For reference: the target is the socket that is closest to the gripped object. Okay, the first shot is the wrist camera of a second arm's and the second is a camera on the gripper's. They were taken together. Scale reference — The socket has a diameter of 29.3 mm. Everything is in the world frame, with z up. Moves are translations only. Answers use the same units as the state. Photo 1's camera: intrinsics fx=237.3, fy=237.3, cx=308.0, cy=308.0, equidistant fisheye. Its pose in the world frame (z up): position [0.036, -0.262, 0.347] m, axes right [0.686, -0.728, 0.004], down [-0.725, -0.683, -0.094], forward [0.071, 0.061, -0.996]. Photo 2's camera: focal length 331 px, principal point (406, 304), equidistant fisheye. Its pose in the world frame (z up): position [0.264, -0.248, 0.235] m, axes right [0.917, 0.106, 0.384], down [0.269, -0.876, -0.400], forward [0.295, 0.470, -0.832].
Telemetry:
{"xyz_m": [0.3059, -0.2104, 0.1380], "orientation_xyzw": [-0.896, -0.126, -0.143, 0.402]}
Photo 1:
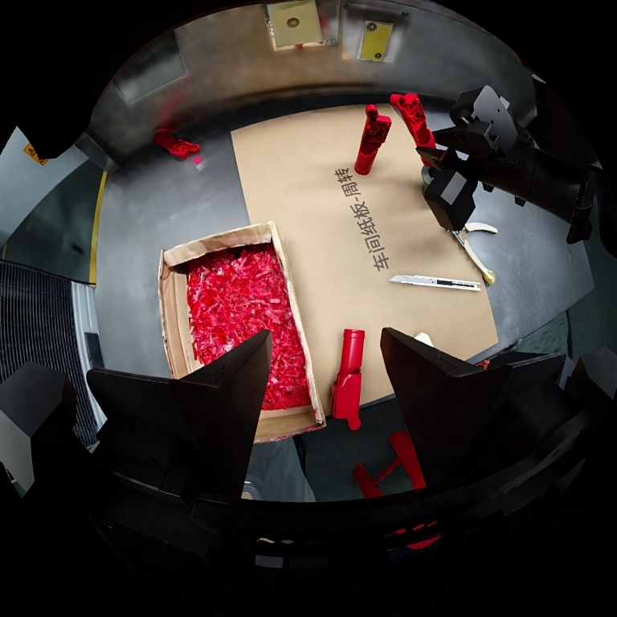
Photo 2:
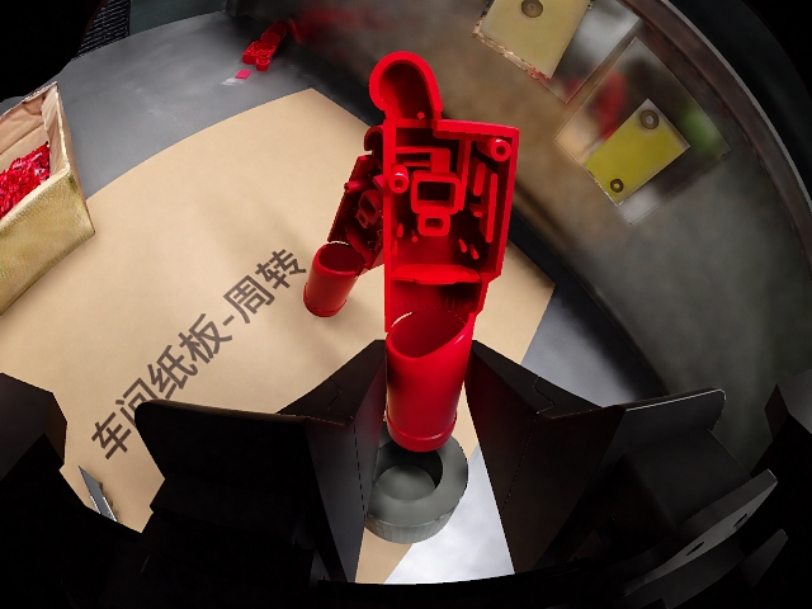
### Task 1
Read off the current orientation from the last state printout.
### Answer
[-0.896, -0.126, -0.143, 0.402]
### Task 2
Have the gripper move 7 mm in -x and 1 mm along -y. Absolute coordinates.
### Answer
[0.2989, -0.2114, 0.1380]
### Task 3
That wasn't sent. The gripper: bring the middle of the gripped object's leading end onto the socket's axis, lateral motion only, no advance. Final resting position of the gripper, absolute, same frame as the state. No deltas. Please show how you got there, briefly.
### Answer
Now at [0.3059, -0.2104, 0.1380]
Move by [-0.0053, -0.0123, 0.0034]
x: 0.3059 - 0.0053 = 0.3006
y: -0.2104 - 0.0123 = -0.2227
z: 0.1380 + 0.0034 = 0.1414
So: [0.3006, -0.2227, 0.1414]
